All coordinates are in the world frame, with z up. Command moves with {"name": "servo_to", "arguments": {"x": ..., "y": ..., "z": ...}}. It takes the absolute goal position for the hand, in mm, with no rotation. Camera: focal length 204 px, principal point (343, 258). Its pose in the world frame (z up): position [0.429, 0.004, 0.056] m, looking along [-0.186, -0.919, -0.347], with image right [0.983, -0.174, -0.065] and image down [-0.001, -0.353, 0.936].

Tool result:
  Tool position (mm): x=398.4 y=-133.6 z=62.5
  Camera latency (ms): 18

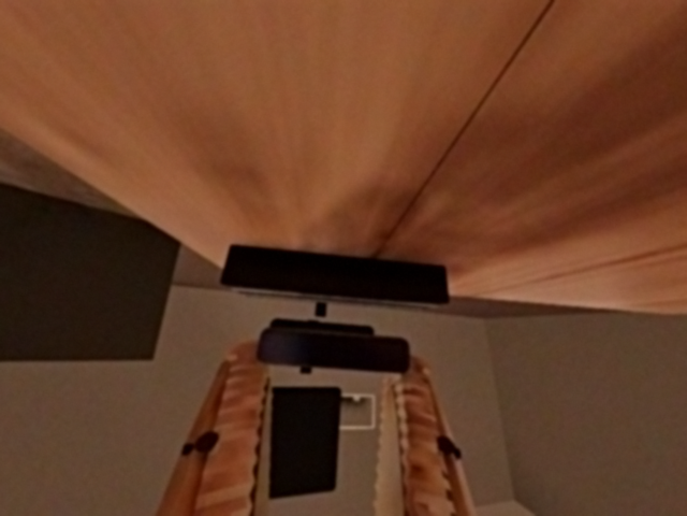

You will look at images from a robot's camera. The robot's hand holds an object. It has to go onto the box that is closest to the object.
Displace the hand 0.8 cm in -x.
{"name": "servo_to", "arguments": {"x": 390.4, "y": -133.6, "z": 62.5}}
